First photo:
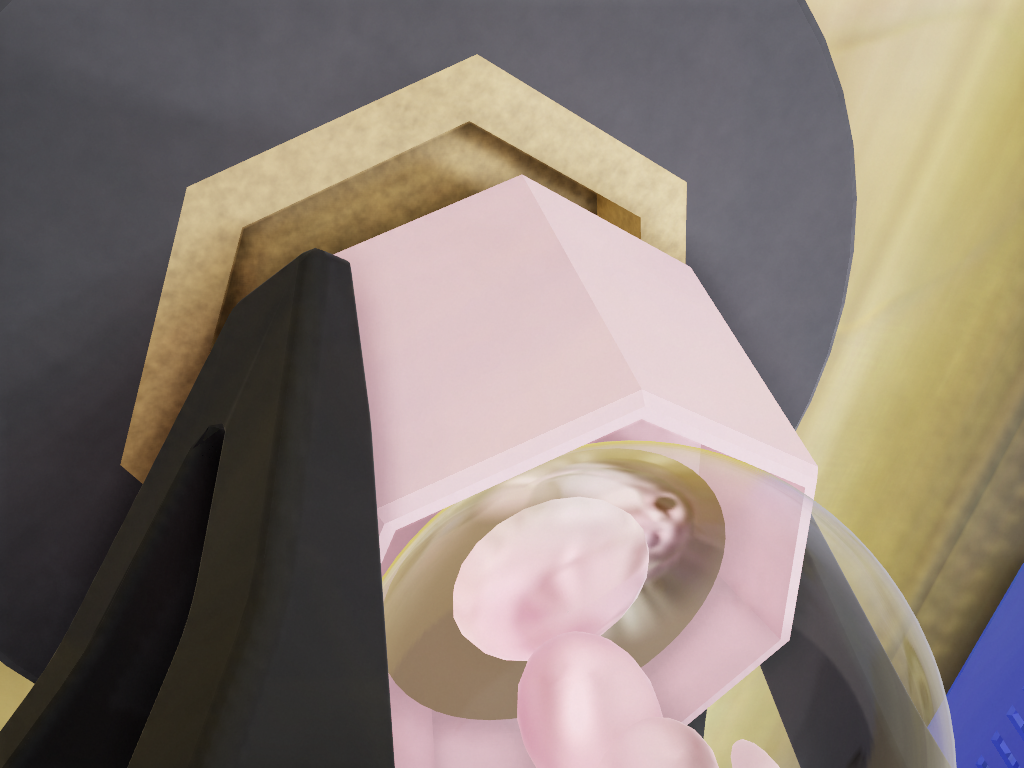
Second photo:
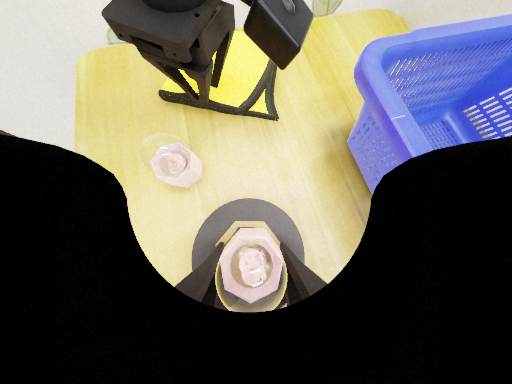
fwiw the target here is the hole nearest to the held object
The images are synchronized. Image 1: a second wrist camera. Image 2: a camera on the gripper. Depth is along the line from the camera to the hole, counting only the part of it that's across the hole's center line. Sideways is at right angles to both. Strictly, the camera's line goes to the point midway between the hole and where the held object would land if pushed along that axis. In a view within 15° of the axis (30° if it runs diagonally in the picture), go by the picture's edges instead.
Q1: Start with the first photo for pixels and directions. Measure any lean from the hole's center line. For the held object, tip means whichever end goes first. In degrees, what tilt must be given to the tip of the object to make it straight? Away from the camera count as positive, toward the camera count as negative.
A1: +2°

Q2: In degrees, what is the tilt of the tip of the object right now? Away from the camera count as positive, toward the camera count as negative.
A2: -2°

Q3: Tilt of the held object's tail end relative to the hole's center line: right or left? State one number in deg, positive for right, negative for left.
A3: -6

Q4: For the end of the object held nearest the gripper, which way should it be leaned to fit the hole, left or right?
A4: right

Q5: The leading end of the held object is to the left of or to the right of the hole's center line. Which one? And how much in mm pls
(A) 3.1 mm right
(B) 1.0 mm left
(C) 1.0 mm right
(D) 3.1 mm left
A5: C

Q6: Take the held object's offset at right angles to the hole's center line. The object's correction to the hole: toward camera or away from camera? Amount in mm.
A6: Toward camera, 2.5 mm.

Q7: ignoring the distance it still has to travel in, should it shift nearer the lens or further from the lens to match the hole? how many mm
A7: nearer the lens, 2.5 mm
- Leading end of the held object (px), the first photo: (475, 403)
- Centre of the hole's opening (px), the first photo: (439, 371)
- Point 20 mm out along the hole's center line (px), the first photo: (518, 478)
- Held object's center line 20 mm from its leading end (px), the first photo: (544, 535)
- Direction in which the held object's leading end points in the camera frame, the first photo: [-0.33, -0.57, 0.76]
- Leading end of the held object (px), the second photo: (252, 254)
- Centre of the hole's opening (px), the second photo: (249, 253)
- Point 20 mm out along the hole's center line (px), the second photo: (249, 256)
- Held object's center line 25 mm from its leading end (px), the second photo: (252, 263)
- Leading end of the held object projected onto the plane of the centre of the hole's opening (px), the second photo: (251, 253)
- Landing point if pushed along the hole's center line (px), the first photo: (459, 381)

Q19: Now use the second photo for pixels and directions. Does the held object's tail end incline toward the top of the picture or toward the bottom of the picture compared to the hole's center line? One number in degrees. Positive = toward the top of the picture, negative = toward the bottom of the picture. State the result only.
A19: -6
